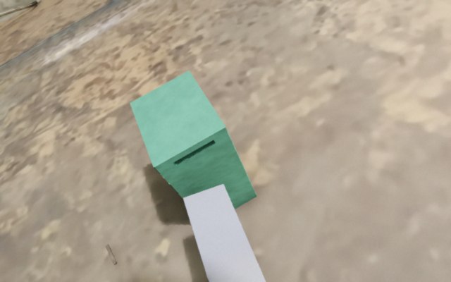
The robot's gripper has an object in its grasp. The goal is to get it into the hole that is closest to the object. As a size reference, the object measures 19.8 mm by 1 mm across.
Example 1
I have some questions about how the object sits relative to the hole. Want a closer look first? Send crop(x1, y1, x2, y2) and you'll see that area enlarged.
crop(120, 112, 290, 282)
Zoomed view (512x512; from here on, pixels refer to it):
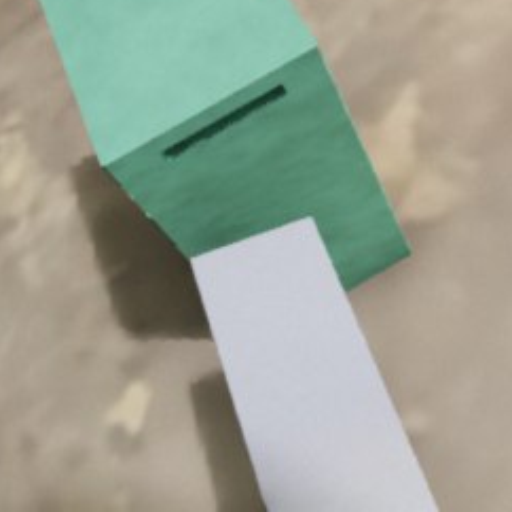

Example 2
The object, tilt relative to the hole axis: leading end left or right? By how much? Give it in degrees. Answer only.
4.4 deg right

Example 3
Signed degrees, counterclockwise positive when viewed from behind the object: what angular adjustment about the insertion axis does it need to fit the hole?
+12.8

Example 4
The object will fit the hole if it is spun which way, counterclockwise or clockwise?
counterclockwise

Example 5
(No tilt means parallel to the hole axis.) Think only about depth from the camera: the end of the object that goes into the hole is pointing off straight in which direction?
Away from the camera

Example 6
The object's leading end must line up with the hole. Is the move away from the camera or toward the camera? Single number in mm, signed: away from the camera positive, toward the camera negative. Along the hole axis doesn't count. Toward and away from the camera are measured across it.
-10

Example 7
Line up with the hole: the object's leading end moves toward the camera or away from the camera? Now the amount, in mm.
10 mm toward
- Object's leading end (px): (251, 238)
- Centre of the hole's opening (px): (224, 123)
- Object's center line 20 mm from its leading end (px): (293, 352)
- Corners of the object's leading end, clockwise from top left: (190, 258), (310, 216), (311, 220), (191, 261)
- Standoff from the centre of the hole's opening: 14 mm
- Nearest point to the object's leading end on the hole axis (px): (258, 192)
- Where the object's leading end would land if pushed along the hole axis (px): (219, 170)
